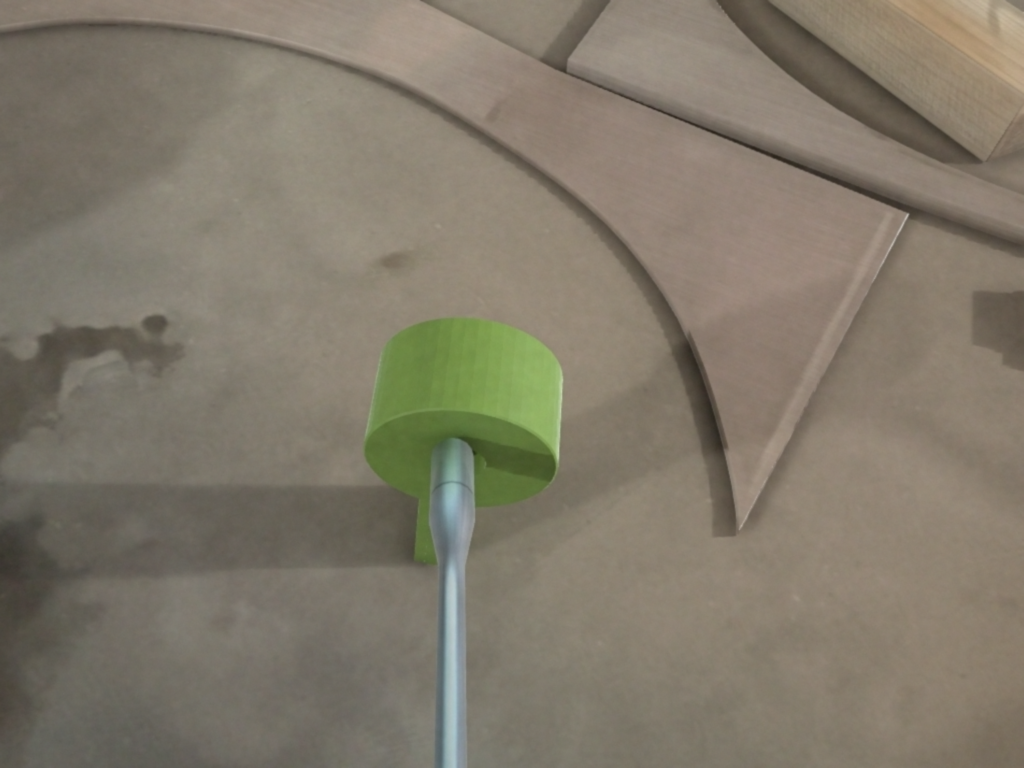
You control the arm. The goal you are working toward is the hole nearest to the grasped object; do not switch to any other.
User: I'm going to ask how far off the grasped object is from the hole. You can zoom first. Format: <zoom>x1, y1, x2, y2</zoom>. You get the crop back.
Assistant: <zoom>260, 350, 540, 630</zoom>
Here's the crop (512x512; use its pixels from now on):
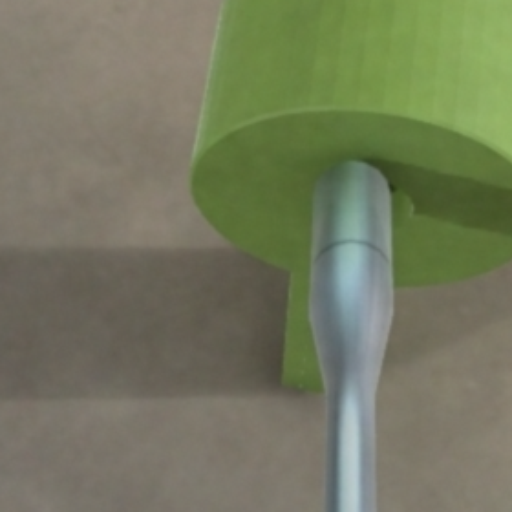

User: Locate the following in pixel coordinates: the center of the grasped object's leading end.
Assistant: (351, 195)

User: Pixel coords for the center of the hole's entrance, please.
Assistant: (366, 206)

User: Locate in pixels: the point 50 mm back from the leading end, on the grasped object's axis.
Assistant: (349, 412)

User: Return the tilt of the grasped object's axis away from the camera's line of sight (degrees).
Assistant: 40°

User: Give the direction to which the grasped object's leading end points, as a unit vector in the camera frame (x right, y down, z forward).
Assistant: [-0.04, -0.58, 0.81]

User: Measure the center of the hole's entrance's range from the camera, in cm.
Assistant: 31.6 cm

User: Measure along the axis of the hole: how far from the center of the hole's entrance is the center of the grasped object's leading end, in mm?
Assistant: 5 mm

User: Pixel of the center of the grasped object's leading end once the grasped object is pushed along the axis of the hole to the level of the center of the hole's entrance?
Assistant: (355, 170)

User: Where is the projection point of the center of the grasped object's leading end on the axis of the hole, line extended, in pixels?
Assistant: (363, 230)

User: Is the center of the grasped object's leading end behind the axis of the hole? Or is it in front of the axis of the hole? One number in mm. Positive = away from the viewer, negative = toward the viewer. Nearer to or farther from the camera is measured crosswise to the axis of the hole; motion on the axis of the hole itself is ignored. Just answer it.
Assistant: -12

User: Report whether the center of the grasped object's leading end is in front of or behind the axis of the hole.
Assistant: In front

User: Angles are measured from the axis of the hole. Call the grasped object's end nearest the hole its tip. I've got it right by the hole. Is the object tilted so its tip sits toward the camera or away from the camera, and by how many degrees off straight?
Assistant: Tip away from the camera, 20°

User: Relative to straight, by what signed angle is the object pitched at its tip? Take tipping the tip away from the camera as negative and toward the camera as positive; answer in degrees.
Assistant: -20°

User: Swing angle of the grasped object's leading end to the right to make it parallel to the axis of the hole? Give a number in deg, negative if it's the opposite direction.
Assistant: 4

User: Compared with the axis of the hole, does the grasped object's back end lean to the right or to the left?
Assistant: Right
